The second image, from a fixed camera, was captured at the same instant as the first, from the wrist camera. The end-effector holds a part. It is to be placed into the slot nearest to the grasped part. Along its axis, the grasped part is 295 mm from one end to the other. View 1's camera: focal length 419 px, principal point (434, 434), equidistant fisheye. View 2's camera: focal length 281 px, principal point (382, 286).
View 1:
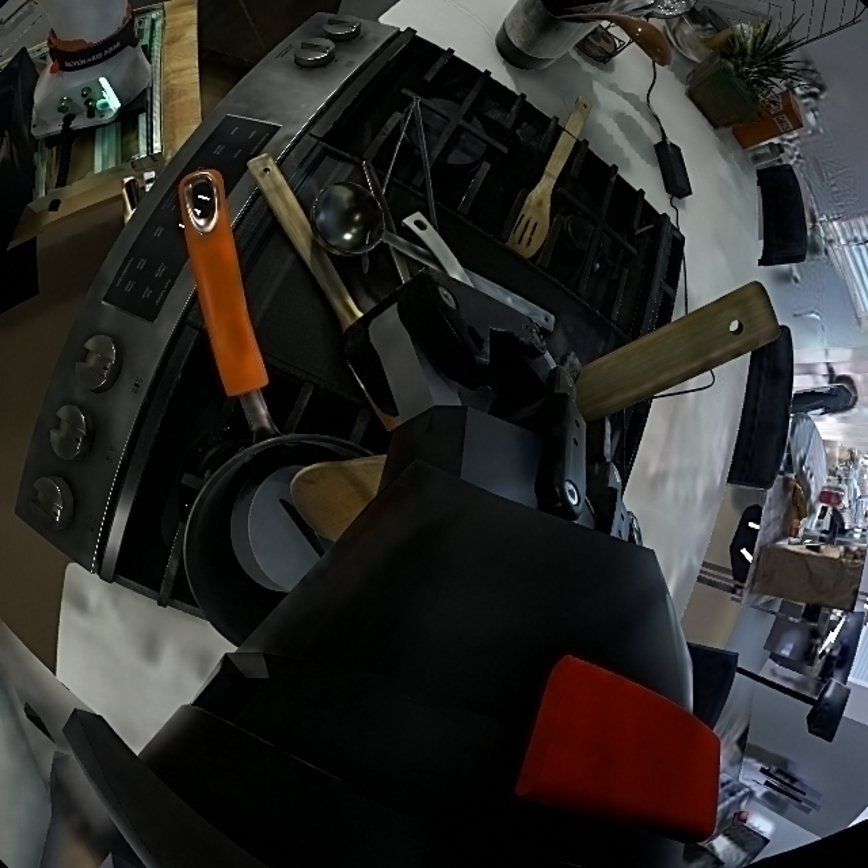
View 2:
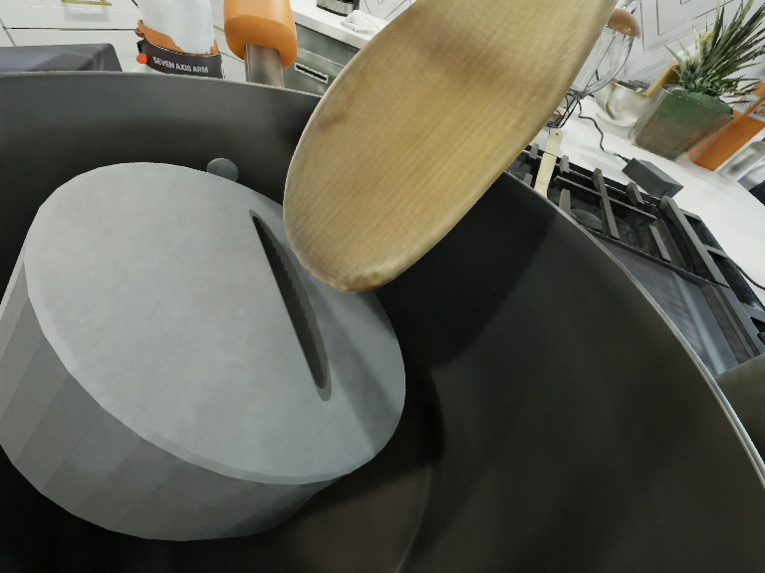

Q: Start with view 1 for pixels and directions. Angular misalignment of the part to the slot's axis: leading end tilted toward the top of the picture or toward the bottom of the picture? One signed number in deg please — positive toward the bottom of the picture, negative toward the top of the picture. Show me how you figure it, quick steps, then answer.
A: Leading end at (305, 518)
50 mm back along its center line: (348, 500)
If it were straight, that would be at (351, 511)
The difference has a component of 11.2 px toward the top of the picture
At about 1.6 px/mm, that's 11.2 / 1.6 = 7.0 mm
Its rear end leans asin(7.0 / 50) = 8° that way, so its leading end points toward the bottom of the picture
Answer: 8
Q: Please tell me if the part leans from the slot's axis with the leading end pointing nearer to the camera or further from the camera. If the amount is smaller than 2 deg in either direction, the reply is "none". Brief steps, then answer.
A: Leading end at (305, 518)
50 mm back along its center line: (348, 500)
If it were straight, that would be at (351, 511)
The difference has a component of 0.8 px nearer to the camera
At about 1.19 px/mm, that's 0.8 / 1.19 = 0.7 mm
Its rear end leans asin(0.7 / 50) = 1° that way, so its leading end points further from the camera
Answer: none
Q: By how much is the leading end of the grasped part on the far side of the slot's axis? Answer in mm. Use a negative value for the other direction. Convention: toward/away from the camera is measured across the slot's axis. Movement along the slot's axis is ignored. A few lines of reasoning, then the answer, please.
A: View 1: leading end at (305, 518), slot at (305, 529)
View 2: leading end at (301, 259), slot at (292, 289)
Let g be the gap along the axis, d the offset away from view 1's camera, and s the offset downward in view 1
s ≈ -7.8 mm
In view 1 it looks 1.2 mm out along the axis: 0.58 g + 0.82 d + 0.02 s = 1.2
In view 2 it looks 8.3 mm out along the axis: 0.83 g + 0.15 d - 0.53 s = 8.3
Solving: g = 5.4 mm, d = -2.2 mm
Answer: -2.2
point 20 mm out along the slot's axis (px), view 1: (322, 527)
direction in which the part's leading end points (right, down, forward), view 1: [-0.75, 0.36, 0.55]
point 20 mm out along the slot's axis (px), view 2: (338, 241)
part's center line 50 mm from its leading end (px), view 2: (421, 114)
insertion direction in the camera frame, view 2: [-0.70, 0.62, 0.35]
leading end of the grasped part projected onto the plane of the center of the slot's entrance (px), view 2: (290, 270)
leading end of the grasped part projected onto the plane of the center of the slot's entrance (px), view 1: (301, 518)
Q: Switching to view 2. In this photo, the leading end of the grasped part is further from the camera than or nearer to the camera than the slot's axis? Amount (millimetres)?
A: further, 7.1 mm
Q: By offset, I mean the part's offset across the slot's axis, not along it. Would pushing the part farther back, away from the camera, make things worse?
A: Yes
